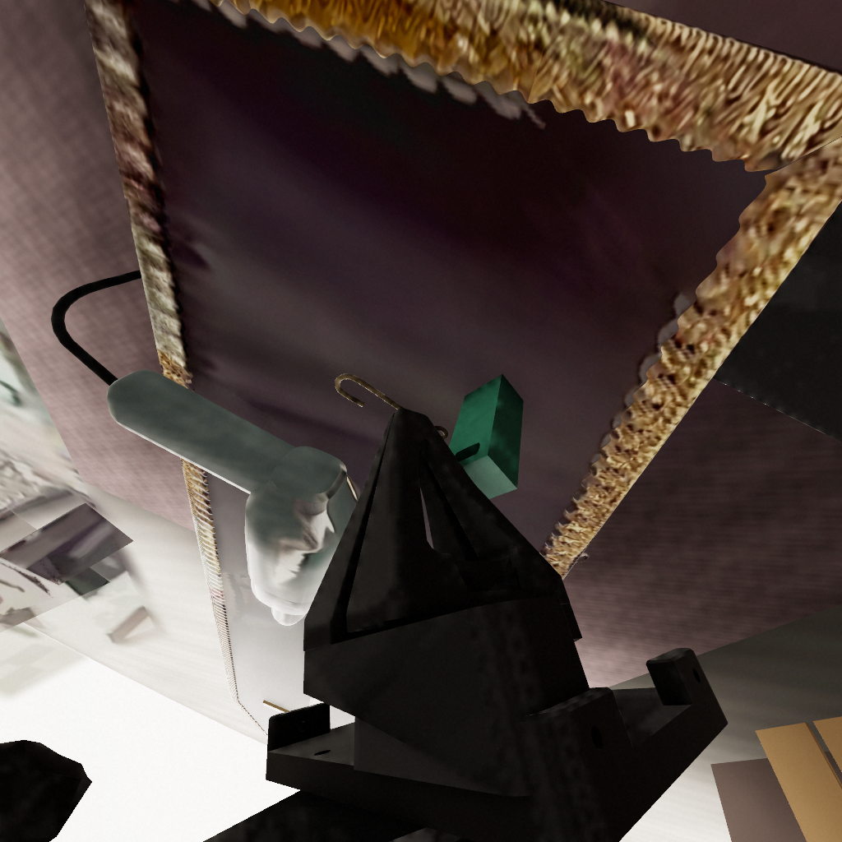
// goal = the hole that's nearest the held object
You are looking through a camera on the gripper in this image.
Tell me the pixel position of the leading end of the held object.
[446, 438]

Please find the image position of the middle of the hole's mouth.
[466, 453]

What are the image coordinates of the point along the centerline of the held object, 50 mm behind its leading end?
[342, 373]

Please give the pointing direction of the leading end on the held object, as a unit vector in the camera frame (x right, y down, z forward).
[0.80, 0.50, 0.35]

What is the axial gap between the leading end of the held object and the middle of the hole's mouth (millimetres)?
10.5 mm

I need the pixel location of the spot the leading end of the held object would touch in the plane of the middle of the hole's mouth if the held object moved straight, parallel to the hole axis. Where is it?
[461, 455]

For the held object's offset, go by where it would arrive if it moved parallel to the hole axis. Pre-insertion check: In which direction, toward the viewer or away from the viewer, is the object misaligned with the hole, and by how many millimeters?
Away from the viewer, 1.7 mm

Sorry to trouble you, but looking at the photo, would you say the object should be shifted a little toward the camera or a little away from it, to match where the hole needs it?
toward

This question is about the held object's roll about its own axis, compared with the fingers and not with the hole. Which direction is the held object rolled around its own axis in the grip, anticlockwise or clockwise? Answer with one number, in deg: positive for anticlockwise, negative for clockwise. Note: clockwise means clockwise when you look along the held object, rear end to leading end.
-1

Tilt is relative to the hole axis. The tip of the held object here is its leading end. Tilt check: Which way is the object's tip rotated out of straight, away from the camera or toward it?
The tip is rotated 4° away from the camera.

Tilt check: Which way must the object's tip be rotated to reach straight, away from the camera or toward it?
The tip must be rotated 4° toward the camera.

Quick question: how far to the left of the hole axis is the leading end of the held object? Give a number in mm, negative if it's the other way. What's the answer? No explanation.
+2.1

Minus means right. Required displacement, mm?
-2.1 mm

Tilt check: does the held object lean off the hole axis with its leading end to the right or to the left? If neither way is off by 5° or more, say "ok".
Right

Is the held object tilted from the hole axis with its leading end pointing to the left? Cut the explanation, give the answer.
No
